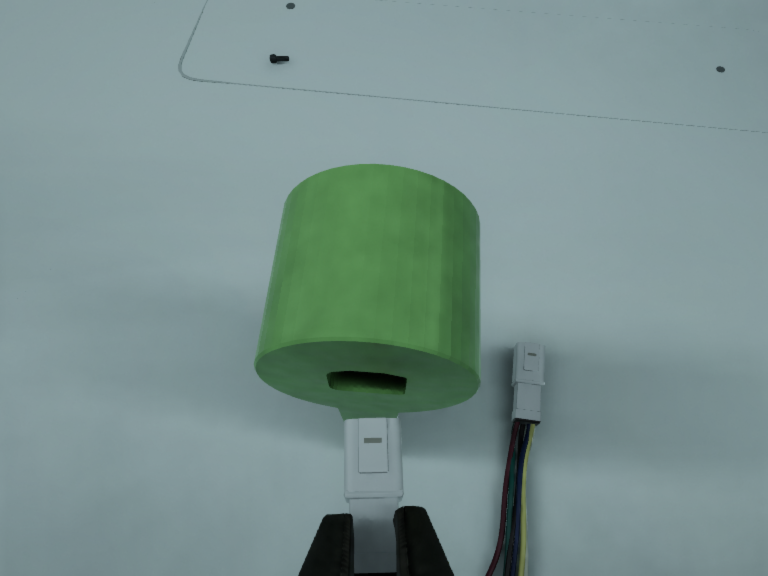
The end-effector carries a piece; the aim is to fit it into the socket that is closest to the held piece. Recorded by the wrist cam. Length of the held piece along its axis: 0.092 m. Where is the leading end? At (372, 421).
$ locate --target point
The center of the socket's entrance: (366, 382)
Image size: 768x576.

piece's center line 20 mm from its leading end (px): (370, 533)
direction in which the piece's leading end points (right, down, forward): [0.02, -0.89, 0.45]
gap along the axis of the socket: 8.5 mm
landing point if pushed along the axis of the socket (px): (376, 379)

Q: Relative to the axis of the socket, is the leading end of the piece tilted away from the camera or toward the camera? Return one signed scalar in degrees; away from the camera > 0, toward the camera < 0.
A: 0

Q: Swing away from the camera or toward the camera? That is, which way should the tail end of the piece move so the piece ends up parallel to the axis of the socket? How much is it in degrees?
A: 0 deg

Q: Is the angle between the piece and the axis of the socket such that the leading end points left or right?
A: left

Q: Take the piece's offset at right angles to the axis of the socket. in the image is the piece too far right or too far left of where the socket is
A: too far right

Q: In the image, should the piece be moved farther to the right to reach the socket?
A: No

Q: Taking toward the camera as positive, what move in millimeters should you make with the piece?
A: -2.9 mm
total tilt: 3 deg
